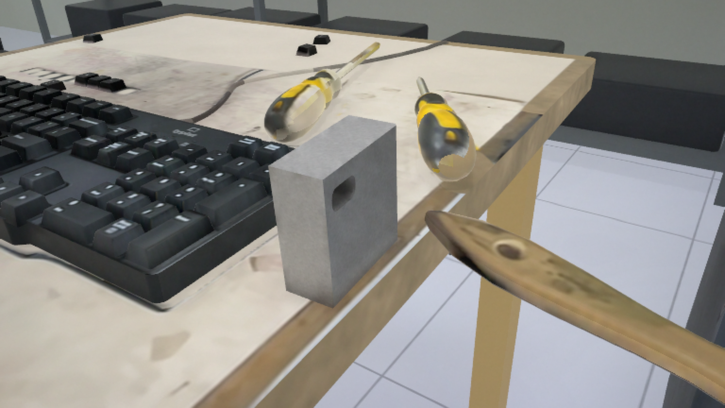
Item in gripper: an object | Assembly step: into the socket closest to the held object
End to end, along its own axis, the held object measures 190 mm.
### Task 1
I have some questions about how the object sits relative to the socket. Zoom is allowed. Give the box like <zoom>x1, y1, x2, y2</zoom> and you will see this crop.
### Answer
<zoom>310, 0, 680, 370</zoom>
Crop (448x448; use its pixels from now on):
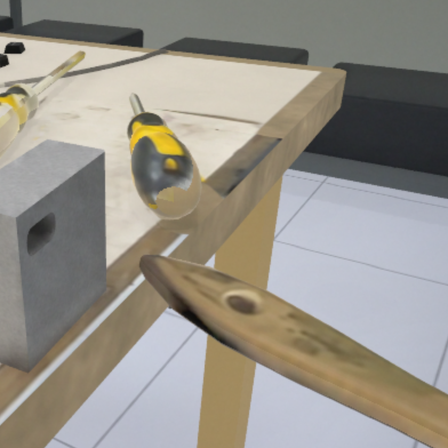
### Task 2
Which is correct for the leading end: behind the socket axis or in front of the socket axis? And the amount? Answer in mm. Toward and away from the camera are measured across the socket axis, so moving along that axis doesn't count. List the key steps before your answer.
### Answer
Leading end at (141, 261), socket at (41, 233)
Gap along the axis ≈ 34.7 mm
Pushed straight in, it lands at (42, 234)
Its miss has a component of 0.7 px away from the viewer
Scale that way ≈ 1.57 px/mm
Offset = 0.7 / 1.57 = 0.4 mm
Answer: 0.4 mm behind
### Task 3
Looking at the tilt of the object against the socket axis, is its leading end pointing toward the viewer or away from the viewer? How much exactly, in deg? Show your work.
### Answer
If it were straight, the object would be seen about 69° from end-on
It's seen about 64° from end-on
Its back end leans 69 - 64 = 5° toward the viewer, so its leading end points away from the viewer
Answer: 5° away
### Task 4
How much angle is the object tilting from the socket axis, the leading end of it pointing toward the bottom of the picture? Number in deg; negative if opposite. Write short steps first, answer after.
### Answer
Leading end at (141, 261)
50 mm back along its center line: (300, 342)
If it were straight, that would be at (318, 307)
The difference has a component of 38.2 px toward the bottom of the picture
At about 3.92 px/mm, that's 38.2 / 3.92 = 9.7 mm
Its back end leans asin(9.7 / 50) = 11° that way, so its leading end points toward the top of the picture
Answer: -11
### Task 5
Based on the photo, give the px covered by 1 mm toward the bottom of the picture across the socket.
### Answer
3.2
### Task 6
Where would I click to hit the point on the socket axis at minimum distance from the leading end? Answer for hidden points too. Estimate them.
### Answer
(141, 260)
